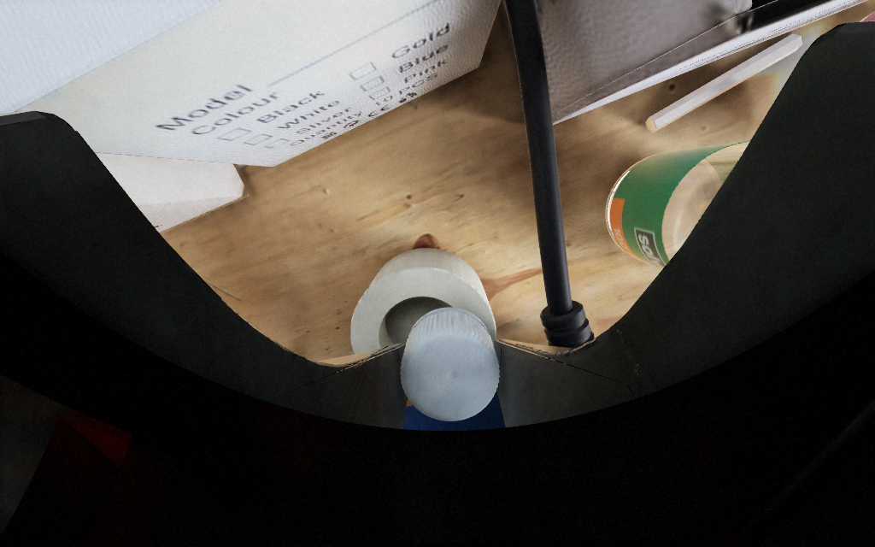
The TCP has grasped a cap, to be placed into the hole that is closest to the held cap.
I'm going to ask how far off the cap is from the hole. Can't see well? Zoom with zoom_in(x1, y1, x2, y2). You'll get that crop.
zoom_in(350, 220, 590, 460)
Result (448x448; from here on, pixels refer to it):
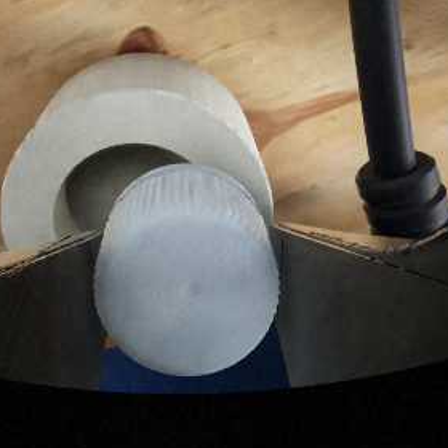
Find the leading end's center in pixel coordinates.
(185, 239)
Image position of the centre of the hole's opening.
(136, 221)
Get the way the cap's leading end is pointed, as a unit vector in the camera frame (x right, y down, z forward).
[0.03, -0.18, 0.98]
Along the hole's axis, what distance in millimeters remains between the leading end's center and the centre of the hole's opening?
2 mm
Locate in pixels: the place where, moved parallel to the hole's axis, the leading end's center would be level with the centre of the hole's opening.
(185, 233)
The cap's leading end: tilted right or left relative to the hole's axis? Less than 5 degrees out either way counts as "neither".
neither
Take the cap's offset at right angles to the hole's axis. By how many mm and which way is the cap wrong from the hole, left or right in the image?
10 mm right
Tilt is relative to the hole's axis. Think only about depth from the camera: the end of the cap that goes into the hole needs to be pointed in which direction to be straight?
Toward the camera
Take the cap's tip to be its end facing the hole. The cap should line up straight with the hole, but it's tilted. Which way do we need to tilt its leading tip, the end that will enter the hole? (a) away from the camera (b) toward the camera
b
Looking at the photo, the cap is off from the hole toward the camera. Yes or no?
No
